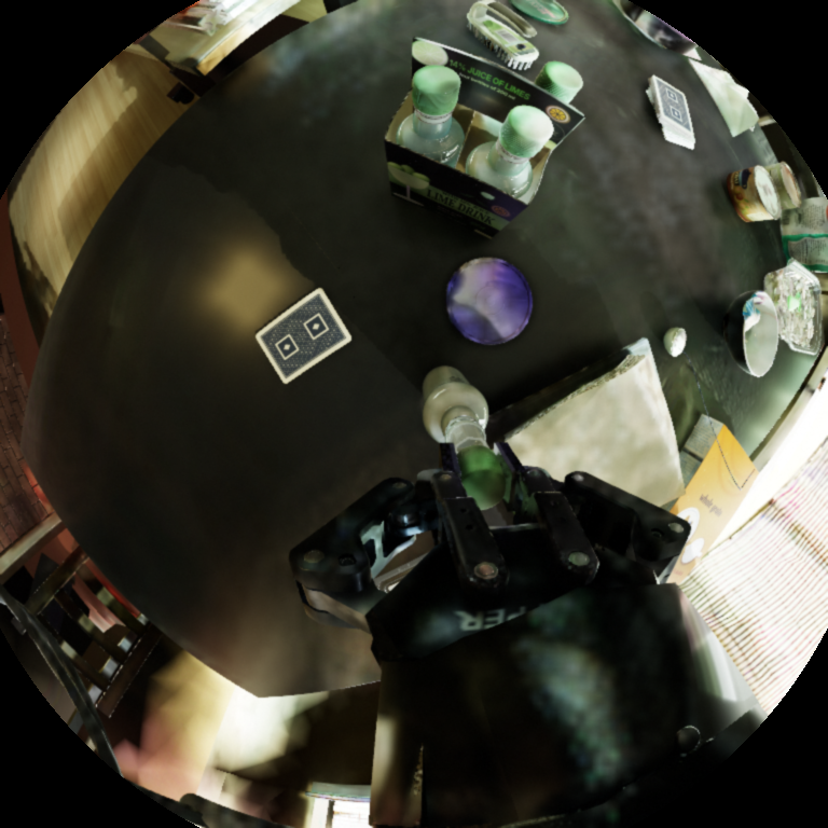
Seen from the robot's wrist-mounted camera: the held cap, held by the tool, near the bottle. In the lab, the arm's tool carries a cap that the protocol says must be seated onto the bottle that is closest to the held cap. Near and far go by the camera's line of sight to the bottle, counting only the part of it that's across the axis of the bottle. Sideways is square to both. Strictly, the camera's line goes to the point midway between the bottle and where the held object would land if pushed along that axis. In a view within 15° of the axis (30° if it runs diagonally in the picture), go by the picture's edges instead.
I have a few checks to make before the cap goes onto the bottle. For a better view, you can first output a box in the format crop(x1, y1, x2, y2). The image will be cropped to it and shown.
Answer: crop(410, 400, 520, 510)
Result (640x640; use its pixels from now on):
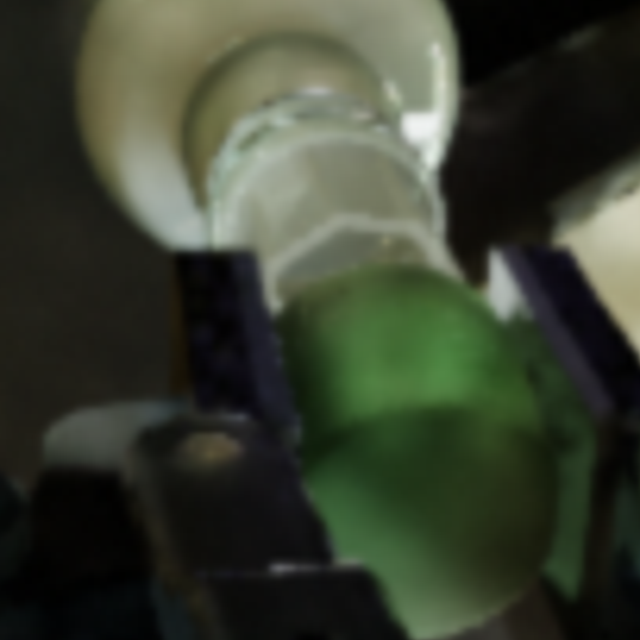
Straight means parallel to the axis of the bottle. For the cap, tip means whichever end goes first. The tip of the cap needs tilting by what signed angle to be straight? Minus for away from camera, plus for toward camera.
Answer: -5°
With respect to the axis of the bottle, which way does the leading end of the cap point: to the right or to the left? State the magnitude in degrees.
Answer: Right, 3°
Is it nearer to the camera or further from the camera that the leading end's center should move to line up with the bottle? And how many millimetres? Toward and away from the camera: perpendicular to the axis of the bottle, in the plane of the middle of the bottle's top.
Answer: Nearer, 4.7 mm
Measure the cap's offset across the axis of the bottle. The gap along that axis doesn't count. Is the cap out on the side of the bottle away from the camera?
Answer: Yes
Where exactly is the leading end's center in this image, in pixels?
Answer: (378,380)
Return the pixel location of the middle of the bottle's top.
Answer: (359,313)
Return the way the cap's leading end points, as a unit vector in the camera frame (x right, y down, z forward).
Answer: [0.02, -0.41, 0.91]
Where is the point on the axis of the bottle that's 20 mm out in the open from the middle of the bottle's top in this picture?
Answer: (399,415)
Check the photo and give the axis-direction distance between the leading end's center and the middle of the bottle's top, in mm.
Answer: 4.6 mm
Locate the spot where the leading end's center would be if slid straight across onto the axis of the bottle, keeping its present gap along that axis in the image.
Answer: (368,335)
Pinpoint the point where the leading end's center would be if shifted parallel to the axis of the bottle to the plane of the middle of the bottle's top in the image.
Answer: (370,358)
